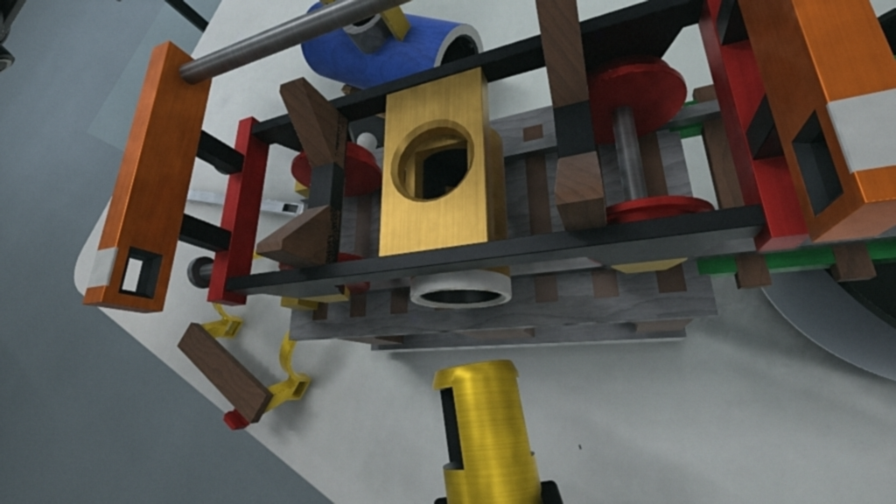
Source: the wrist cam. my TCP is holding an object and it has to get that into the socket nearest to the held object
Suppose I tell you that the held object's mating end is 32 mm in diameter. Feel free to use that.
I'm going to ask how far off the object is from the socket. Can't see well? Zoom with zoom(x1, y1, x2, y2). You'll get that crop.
zoom(350, 144, 710, 504)
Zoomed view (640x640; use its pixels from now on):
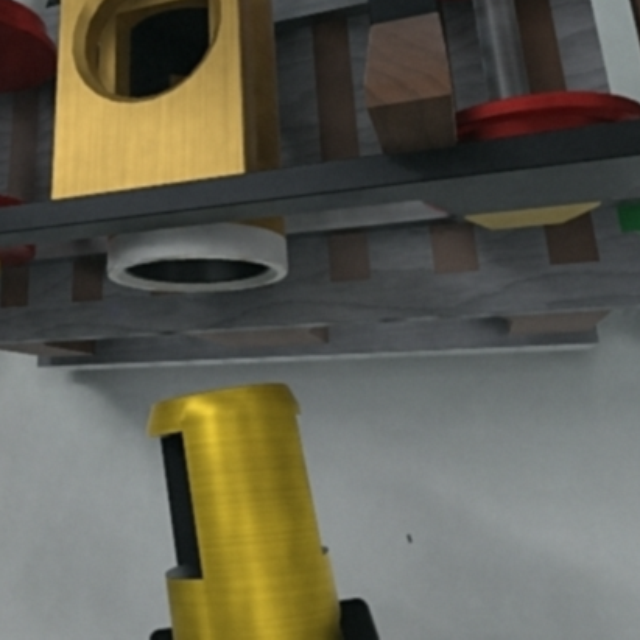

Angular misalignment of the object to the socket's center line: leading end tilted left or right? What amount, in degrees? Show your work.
Leading end at x=219, y=394
30 mm back along its center line: x=245, y=552
If it were straight, that would be at x=224, y=552
The difference has a component of 20.5 px right
At about 5.1 px/mm, that's 20.5 / 5.1 = 4.0 mm
Its back end leans asin(4.0 / 30) = 8° that way, so its leading end points left
Final answer: left, 8°

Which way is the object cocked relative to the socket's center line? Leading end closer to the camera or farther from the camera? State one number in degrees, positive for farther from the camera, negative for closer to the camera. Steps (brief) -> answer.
If it were straight, the object would be seen about 89° from end-on
It's seen about 86° from end-on
Its back end leans 89 - 86 = 3° closer to the camera, so its leading end points farther from the camera
Final answer: 3

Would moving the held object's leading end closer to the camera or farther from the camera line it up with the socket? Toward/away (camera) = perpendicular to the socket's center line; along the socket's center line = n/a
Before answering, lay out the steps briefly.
Leading end at x=219, y=394, socket at x=196, y=274
Gap along the axis ≈ 26.6 mm
Pushed straight in, it lands at x=215, y=269
Its miss has a component of 4.6 px closer to the camera
Scale that way ≈ 0.84 px/mm
Offset = 4.6 / 0.84 = 5.5 mm
Final answer: farther

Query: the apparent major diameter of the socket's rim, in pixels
154 px

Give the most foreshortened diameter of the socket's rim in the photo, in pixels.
29 px

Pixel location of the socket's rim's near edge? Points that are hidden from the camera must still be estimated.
x=195, y=258

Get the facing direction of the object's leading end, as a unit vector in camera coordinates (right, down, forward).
[-0.15, -0.93, 0.34]

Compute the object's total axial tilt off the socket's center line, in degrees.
8°
